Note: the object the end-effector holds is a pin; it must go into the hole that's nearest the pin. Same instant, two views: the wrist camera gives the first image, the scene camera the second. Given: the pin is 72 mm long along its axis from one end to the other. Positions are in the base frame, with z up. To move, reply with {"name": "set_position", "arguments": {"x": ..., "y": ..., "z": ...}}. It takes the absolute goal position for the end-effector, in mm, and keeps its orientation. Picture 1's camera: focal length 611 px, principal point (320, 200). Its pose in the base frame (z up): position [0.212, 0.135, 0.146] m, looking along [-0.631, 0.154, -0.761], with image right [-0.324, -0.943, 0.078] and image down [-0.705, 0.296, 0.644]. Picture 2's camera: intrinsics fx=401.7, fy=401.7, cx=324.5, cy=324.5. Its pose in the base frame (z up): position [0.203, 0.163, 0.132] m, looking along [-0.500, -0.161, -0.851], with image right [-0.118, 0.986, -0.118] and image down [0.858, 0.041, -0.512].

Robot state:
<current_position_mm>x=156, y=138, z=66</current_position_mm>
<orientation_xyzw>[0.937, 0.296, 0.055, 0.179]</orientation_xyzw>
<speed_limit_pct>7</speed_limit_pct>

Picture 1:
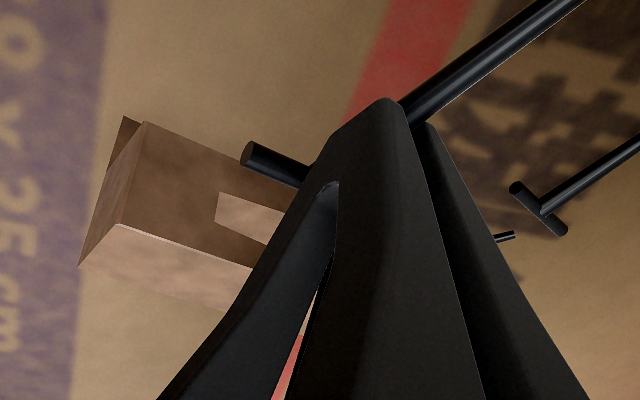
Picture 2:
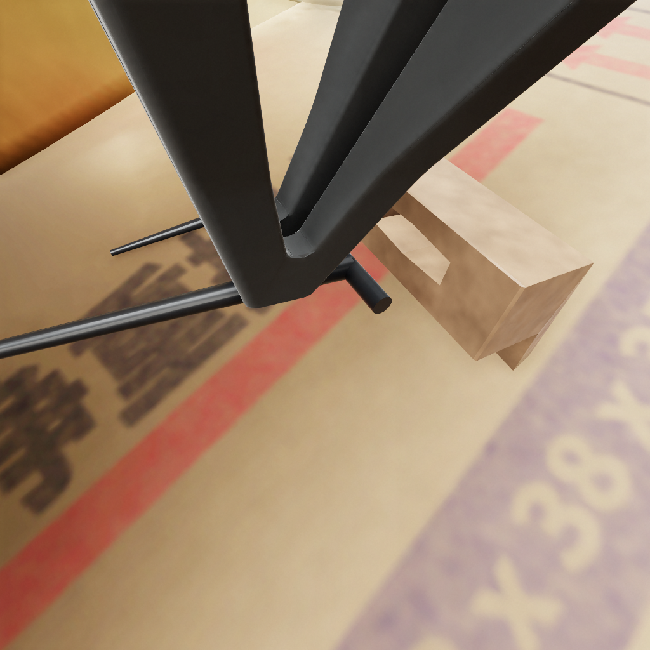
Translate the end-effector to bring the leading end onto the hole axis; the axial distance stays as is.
{"name": "set_position", "arguments": {"x": 150, "y": 132, "z": 62}}
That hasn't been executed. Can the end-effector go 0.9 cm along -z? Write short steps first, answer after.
Now at x=156, y=138, z=66
Move by x=0, y=0, z=-9
x: 156 + 0 = 156
y: 138 + 0 = 138
z: 66 - 9 = 57
Answer: {"name": "set_position", "arguments": {"x": 156, "y": 138, "z": 57}}
